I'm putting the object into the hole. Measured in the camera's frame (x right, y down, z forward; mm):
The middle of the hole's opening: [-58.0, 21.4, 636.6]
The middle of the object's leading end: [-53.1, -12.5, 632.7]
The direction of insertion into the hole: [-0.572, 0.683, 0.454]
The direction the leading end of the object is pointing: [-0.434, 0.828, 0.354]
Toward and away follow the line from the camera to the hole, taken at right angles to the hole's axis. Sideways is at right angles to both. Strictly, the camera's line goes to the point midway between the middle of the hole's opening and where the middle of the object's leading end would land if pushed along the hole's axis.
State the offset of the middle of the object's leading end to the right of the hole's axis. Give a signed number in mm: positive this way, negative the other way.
-17.2
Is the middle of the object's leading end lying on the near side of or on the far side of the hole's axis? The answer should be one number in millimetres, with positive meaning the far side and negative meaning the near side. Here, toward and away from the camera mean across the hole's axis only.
11.0
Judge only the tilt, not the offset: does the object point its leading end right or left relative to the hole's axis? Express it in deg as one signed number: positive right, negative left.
11
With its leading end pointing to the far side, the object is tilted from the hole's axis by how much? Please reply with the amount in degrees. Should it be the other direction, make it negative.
-7
